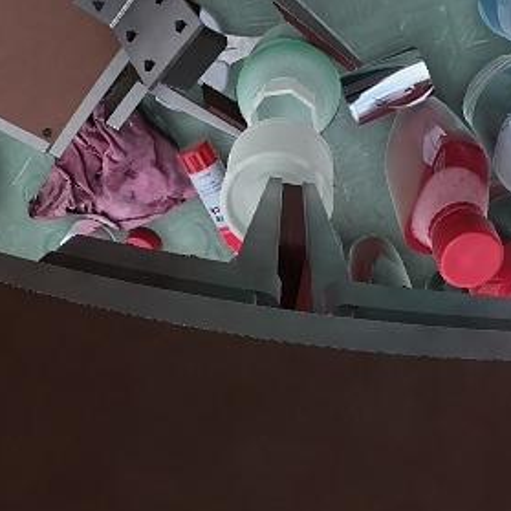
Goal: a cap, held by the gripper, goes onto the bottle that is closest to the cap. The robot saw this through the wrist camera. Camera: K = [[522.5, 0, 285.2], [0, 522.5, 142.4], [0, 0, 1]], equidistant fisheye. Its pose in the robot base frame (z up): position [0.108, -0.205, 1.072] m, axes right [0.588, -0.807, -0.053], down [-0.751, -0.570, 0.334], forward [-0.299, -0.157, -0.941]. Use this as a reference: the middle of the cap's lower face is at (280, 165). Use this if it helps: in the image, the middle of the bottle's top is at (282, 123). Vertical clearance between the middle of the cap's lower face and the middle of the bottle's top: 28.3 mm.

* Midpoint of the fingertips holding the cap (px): (285, 222)
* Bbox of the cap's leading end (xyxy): [229, 115, 332, 211]
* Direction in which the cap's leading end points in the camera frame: [0.04, -0.35, 0.94]
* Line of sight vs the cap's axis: 23 degrees
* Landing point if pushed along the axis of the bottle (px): (285, 135)

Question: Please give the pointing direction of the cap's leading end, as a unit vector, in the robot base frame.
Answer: [0.00, 0.02, -1.00]

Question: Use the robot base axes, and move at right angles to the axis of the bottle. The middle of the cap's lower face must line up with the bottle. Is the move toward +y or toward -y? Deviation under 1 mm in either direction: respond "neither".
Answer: +y

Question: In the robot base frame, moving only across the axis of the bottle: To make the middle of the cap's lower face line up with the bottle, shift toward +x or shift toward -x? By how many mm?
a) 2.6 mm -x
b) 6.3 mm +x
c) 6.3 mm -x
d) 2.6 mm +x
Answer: d

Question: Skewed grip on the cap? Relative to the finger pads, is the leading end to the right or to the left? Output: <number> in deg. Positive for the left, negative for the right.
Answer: 0

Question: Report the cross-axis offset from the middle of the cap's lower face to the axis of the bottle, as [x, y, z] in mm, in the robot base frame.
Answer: [2.6, 3.5, 0.0]

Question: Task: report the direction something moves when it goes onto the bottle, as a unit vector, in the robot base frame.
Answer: [0.00, 0.00, -1.00]

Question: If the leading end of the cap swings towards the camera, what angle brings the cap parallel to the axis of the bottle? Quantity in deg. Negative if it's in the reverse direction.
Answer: -1

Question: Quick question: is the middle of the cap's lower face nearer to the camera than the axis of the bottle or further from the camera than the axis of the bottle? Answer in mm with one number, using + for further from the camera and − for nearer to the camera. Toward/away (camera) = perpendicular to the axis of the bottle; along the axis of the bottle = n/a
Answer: 3.9

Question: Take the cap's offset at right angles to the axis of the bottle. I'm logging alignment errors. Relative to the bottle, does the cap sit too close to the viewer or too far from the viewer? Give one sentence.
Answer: It sits too far from the viewer.
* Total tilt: 1 degree
